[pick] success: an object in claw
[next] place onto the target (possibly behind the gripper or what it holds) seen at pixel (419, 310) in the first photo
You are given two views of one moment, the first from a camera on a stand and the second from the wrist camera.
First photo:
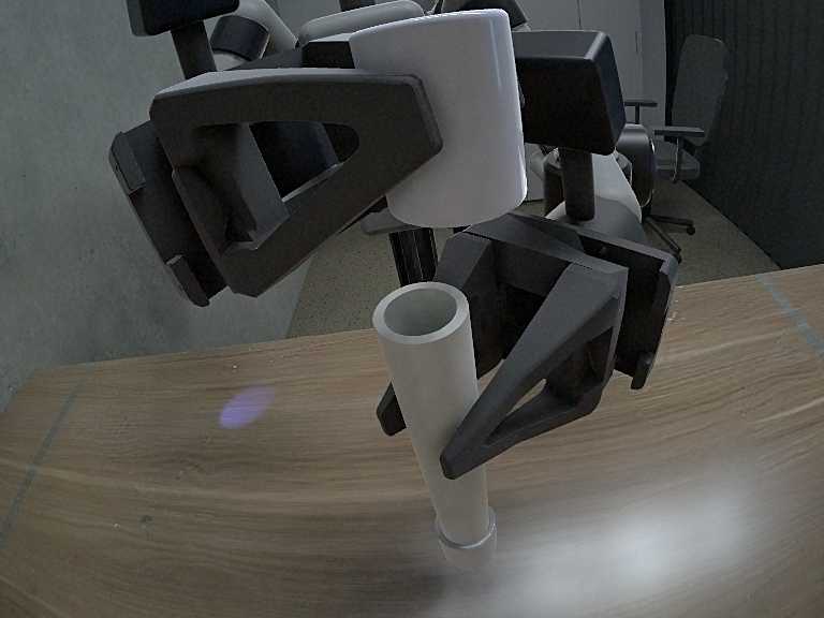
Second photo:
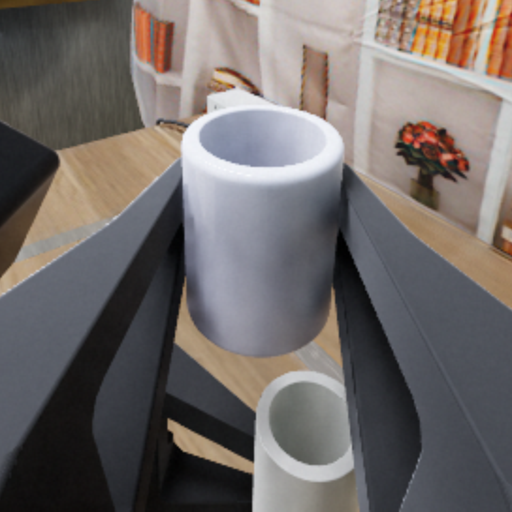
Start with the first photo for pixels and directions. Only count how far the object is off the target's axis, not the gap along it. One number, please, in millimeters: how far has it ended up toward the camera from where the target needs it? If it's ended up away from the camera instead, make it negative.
-5 mm
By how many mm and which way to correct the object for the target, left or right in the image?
14 mm left
